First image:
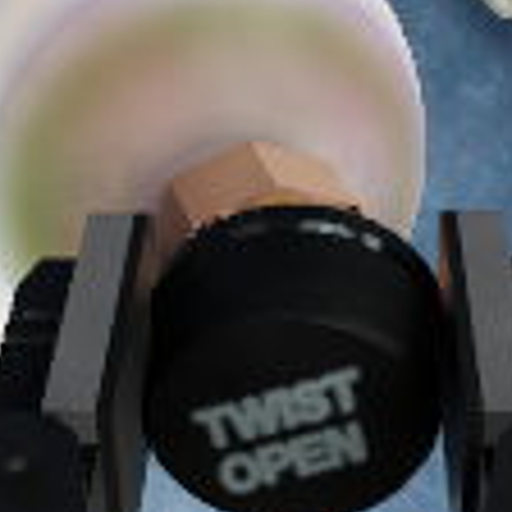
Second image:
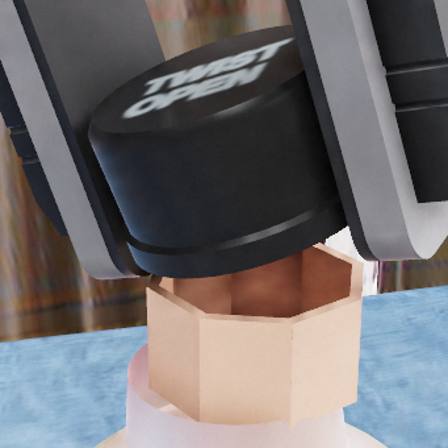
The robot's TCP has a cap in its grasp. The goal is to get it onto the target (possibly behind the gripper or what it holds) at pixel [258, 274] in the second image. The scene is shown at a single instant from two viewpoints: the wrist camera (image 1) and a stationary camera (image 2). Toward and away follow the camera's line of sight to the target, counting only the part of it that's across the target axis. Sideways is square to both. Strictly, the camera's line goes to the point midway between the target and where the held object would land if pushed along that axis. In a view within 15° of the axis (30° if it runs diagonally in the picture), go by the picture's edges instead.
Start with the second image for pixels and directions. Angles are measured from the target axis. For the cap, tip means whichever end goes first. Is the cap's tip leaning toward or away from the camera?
It's leaning away from the camera.
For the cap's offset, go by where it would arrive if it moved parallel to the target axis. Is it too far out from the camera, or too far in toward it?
Too far out from the camera, 0.6 mm.
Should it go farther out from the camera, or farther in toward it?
Farther in toward the camera, 0.6 mm.
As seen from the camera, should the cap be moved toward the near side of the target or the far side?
near
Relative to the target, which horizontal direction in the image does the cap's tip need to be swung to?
Left
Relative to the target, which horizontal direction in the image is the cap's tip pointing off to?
Right
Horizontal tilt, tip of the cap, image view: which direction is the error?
Right
